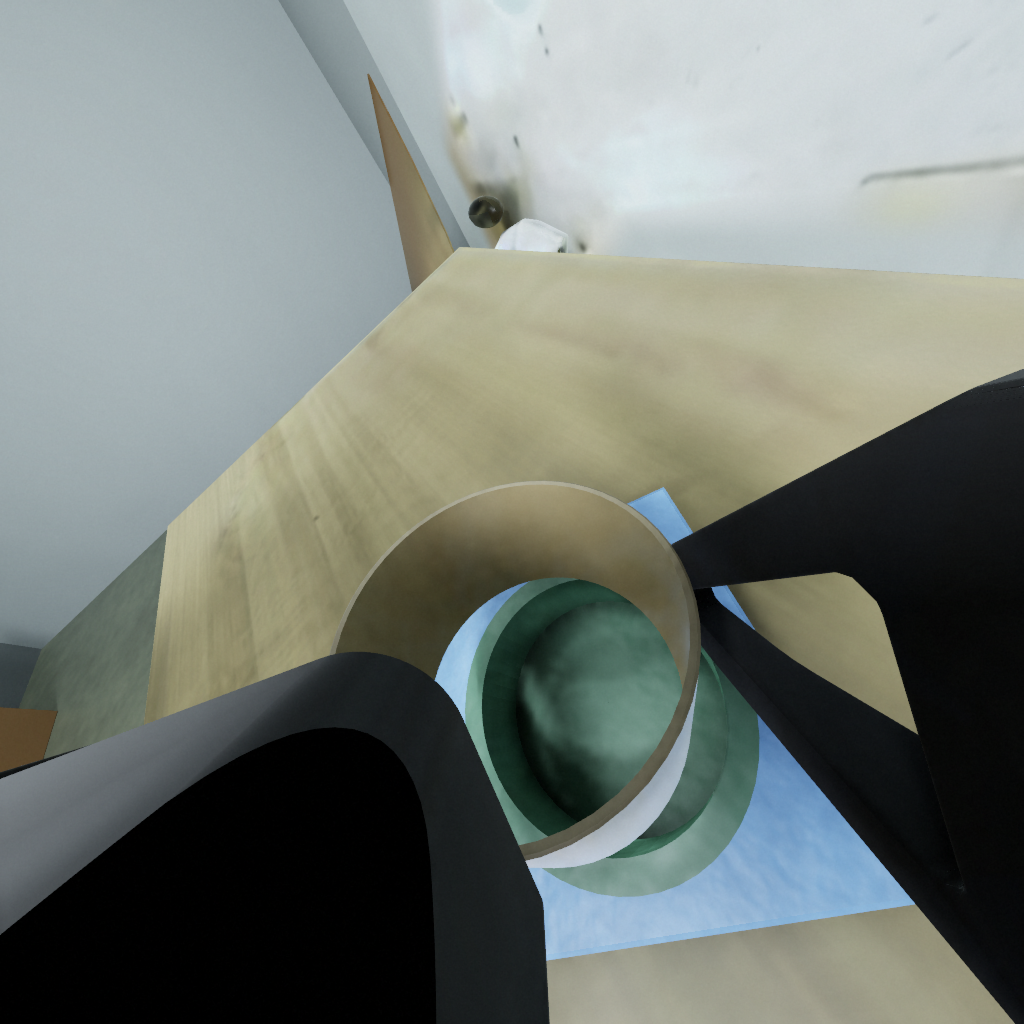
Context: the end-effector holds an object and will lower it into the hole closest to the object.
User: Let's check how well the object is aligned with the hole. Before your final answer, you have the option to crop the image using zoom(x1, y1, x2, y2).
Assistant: zoom(330, 440, 840, 950)
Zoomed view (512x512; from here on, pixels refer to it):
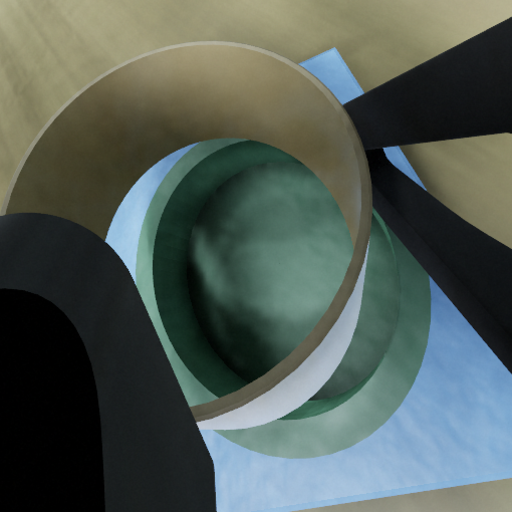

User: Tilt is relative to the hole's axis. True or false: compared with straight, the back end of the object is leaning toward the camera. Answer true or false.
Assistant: true

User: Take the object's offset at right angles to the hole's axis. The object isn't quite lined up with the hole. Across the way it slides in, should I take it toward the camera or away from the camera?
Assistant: toward

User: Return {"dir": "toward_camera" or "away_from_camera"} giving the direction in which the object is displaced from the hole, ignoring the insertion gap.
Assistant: {"dir": "away_from_camera"}

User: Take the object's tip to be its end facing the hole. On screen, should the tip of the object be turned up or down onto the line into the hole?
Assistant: up

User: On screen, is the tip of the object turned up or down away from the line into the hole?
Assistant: down
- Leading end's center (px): (216, 246)
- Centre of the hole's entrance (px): (257, 254)
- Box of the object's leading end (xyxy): [95, 134, 361, 428]
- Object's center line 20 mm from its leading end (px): (198, 220)
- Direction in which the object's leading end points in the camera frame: [0.30, 0.67, 0.68]
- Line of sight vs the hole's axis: 17 deg
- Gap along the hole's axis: 17.9 mm
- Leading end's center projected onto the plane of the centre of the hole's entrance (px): (236, 253)
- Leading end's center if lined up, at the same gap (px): (240, 247)
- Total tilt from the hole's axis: 14 deg
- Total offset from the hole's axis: 7.5 mm
